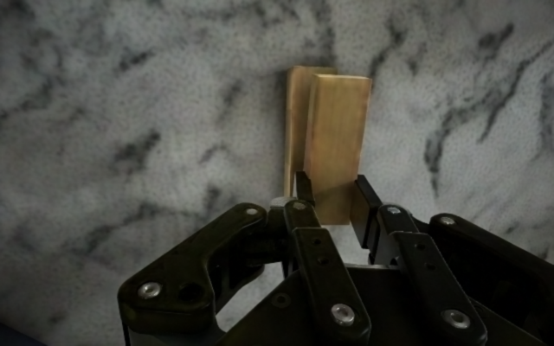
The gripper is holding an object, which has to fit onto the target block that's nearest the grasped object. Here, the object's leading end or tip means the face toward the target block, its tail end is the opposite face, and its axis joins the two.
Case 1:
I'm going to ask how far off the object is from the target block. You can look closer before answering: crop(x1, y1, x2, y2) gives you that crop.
crop(160, 10, 440, 290)
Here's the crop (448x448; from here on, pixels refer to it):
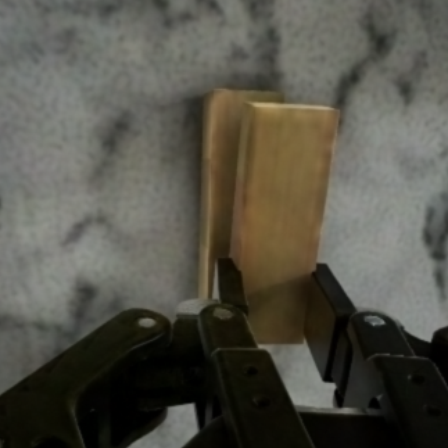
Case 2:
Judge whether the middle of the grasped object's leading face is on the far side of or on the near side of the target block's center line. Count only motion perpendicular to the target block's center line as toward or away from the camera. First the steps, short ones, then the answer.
Leading end at [269, 222], target block at [245, 205]
Gap along the axis ≈ 8.2 mm
Pushed straight on, it lands at [260, 219]
Its miss has a component of 19.4 px to the far side
Scale that way ≈ 2.81 px/mm
Offset = 19.4 / 2.81 = 6.9 mm
Answer: far side
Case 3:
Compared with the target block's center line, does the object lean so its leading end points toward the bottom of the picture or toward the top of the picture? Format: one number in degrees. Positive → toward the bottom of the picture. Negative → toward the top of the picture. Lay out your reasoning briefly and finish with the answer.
Leading end at [269, 222]
10 mm back along its center line: [277, 232]
If it were straight, that would be at [280, 227]
The difference has a component of 5.9 px toward the bottom of the picture
At about 3.3 px/mm, that's 5.9 / 3.3 = 1.8 mm
Its tail end leans asin(1.8 / 10) = 10° that way, so its leading end points toward the top of the picture
Answer: -10
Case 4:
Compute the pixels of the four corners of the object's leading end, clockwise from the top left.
[242, 101], [322, 105], [291, 323], [223, 323]
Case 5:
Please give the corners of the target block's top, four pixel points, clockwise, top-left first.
[211, 87], [287, 90], [274, 310], [206, 313]
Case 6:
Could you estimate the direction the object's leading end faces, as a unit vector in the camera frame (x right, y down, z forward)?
[-0.10, -0.37, 0.92]
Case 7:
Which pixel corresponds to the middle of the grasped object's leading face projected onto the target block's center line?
[252, 208]
